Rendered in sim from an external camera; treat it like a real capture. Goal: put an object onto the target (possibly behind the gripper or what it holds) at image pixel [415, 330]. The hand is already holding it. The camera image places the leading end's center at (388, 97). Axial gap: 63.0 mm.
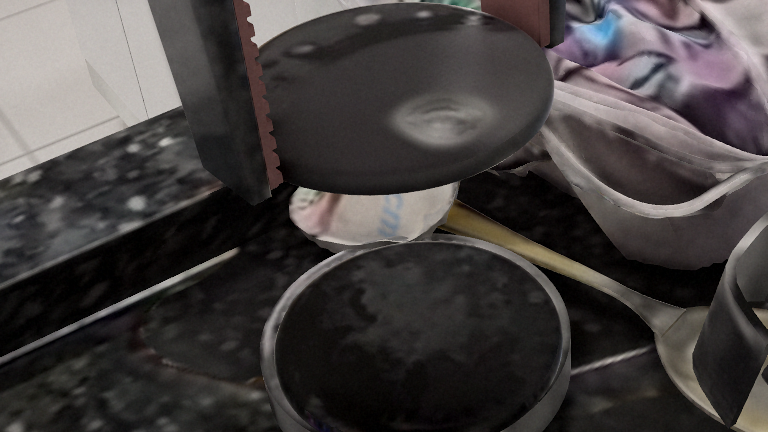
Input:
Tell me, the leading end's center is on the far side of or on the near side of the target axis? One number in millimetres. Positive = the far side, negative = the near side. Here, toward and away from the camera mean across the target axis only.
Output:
6.3
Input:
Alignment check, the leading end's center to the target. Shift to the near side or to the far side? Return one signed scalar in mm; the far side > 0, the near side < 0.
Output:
-6.3
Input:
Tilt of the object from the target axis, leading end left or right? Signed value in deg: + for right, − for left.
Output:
-0.9
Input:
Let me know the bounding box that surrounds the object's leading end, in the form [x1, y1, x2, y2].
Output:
[226, 16, 553, 196]
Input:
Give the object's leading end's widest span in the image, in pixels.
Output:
329
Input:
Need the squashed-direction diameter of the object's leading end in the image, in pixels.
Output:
178
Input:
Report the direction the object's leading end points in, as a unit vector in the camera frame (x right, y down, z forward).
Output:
[0.09, 0.78, 0.61]
